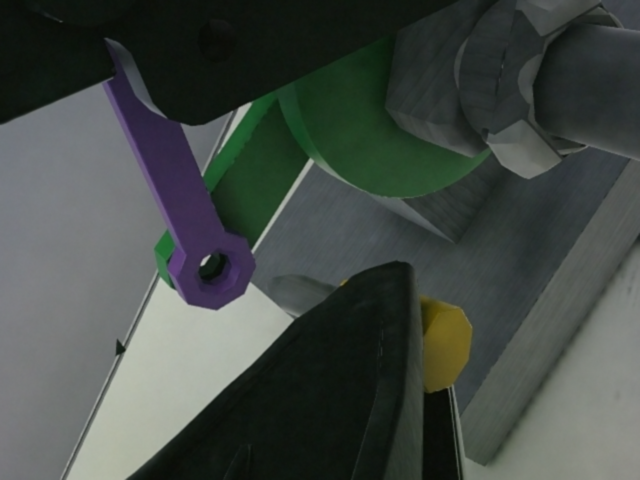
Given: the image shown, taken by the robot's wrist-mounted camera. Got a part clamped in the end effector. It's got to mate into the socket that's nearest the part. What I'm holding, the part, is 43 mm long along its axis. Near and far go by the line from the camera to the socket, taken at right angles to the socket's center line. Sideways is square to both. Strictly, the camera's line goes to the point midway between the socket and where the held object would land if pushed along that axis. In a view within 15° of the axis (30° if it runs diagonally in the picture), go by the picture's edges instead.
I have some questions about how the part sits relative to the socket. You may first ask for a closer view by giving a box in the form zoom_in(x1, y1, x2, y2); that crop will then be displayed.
zoom_in(180, 140, 350, 310)
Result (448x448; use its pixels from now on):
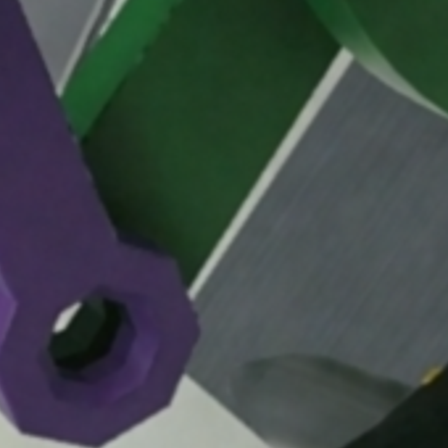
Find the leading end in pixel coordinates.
(240, 380)
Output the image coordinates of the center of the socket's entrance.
(99, 346)
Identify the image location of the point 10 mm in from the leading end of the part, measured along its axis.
(329, 414)
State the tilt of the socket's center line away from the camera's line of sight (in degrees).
34°
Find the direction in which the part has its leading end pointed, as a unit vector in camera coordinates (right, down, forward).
[-0.67, -0.20, 0.72]
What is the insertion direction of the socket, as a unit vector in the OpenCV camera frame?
[-0.53, -0.33, 0.78]
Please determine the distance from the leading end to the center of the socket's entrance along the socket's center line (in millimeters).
23.5 mm
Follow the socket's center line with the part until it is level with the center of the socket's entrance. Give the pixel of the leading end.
(104, 274)
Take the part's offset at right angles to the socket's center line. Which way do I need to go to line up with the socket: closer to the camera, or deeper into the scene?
Deeper into the scene.
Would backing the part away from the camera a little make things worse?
No
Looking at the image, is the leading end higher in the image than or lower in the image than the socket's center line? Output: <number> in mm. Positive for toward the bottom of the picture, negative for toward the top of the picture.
-4.9
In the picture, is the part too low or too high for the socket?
It's too high in the picture.
